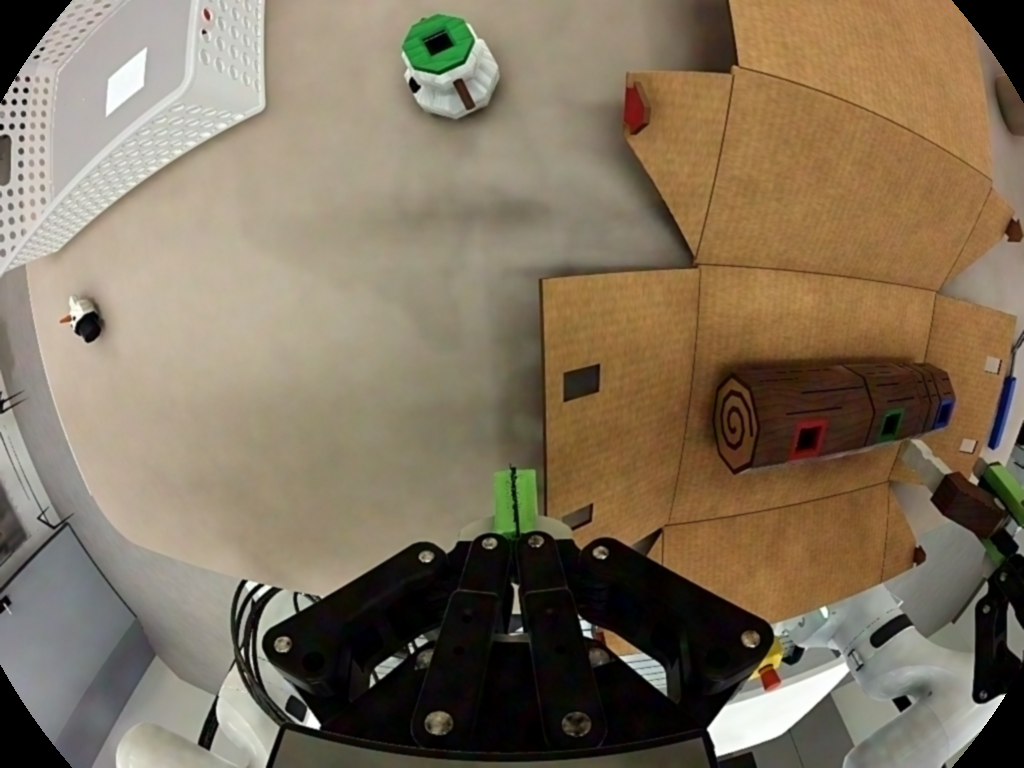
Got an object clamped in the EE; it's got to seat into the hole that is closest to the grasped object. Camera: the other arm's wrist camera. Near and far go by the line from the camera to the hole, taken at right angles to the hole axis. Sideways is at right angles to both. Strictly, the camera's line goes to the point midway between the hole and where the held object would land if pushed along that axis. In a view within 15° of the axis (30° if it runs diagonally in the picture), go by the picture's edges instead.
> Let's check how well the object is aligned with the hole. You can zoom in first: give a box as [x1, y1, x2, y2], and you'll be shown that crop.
[840, 380, 980, 520]
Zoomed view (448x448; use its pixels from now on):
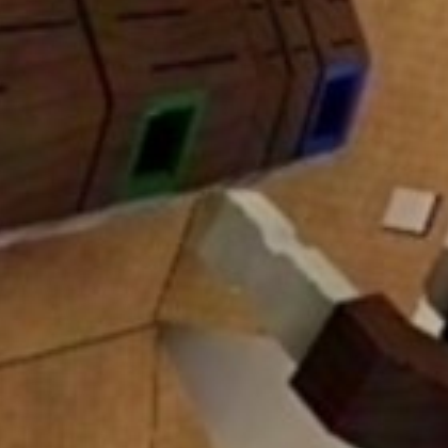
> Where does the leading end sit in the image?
(216, 211)
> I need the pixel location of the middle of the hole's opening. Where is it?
(162, 146)
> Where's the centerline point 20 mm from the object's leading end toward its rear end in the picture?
(285, 282)
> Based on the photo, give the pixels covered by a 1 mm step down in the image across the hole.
5.5
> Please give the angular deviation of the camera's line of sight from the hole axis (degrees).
58
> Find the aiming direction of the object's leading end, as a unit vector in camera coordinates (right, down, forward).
[0.01, -0.48, 0.88]
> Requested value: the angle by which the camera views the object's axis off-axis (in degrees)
65
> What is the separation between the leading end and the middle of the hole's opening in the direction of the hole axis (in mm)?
19.7
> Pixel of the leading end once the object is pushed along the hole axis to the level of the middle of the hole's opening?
(146, 159)
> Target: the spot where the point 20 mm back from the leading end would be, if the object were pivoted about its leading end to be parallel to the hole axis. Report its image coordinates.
(291, 269)
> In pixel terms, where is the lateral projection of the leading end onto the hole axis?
(232, 197)
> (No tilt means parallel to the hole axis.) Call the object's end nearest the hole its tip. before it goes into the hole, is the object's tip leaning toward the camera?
yes
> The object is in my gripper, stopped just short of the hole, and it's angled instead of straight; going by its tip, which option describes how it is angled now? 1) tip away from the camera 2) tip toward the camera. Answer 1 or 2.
2
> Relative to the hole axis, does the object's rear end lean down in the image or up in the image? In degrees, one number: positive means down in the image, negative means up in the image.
7
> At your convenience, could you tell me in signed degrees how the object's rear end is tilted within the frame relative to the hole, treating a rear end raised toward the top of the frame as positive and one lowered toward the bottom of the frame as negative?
-7°
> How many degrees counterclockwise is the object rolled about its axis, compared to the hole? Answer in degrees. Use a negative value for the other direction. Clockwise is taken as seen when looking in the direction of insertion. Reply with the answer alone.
-6
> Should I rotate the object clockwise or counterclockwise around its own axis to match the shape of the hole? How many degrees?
6 deg counterclockwise
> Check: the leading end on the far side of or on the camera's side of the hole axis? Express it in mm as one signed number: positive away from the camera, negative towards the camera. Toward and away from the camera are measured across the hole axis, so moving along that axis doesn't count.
-3.0
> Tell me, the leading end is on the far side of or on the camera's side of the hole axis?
Camera's side
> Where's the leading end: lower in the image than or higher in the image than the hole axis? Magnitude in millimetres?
3.6 mm lower
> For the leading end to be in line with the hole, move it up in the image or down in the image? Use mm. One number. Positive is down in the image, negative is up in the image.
-3.6
